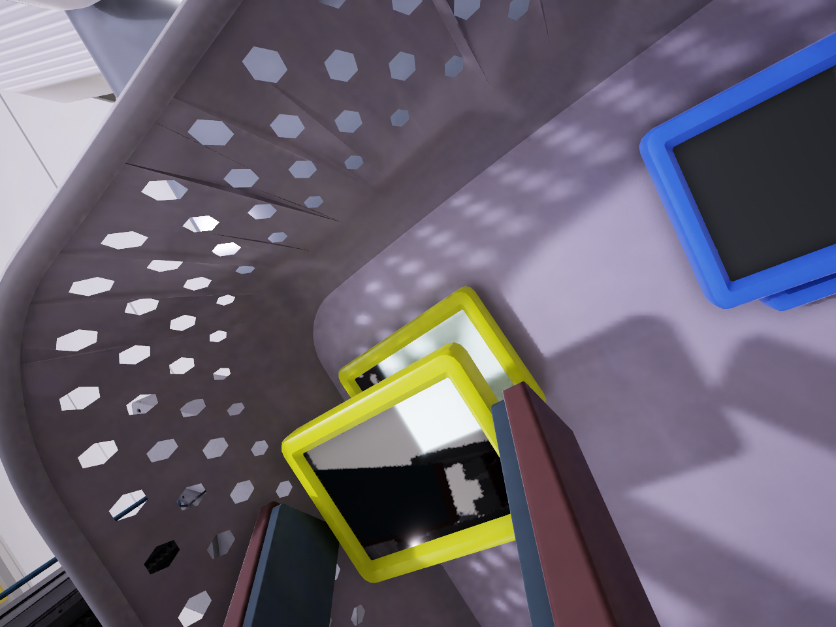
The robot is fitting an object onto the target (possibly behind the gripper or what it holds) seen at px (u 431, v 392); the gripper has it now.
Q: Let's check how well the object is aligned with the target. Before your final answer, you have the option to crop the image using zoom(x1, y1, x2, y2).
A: zoom(140, 117, 650, 627)
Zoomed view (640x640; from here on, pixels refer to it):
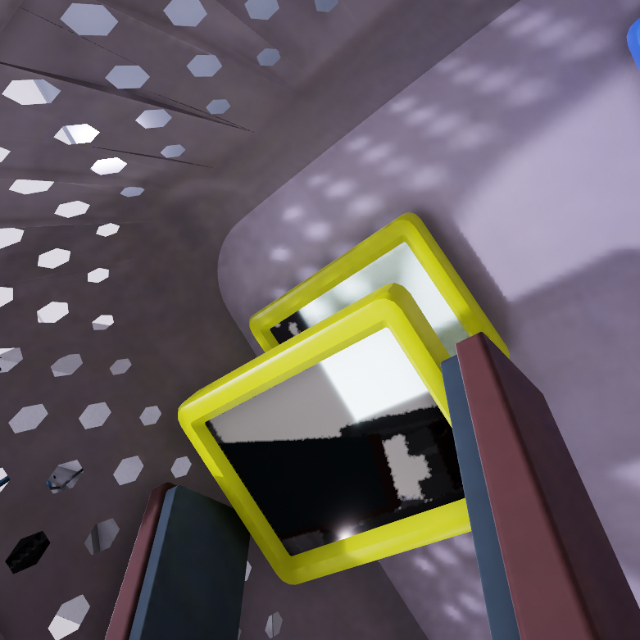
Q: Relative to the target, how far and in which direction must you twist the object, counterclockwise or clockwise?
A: Twist it 2° counterclockwise.
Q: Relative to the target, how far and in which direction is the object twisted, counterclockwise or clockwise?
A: It's twisted 2° clockwise.
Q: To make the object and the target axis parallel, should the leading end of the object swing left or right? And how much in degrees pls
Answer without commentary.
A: 0°
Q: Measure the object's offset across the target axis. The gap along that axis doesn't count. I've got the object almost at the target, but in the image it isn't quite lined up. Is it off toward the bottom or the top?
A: bottom
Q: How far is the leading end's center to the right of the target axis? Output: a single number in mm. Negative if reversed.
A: 4.6
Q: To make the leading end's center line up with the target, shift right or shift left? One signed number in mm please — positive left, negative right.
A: 4.6
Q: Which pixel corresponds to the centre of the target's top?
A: (366, 345)
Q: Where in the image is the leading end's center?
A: (344, 434)
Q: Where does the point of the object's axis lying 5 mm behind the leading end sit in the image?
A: (335, 450)
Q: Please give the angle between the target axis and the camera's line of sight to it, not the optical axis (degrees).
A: 29°
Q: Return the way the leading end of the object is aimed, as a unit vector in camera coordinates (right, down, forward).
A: [0.32, -0.22, 0.92]
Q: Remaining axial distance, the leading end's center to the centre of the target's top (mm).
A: 28.0 mm
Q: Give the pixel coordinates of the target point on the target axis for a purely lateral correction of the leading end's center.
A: (321, 404)
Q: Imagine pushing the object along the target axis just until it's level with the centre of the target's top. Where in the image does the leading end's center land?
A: (384, 368)
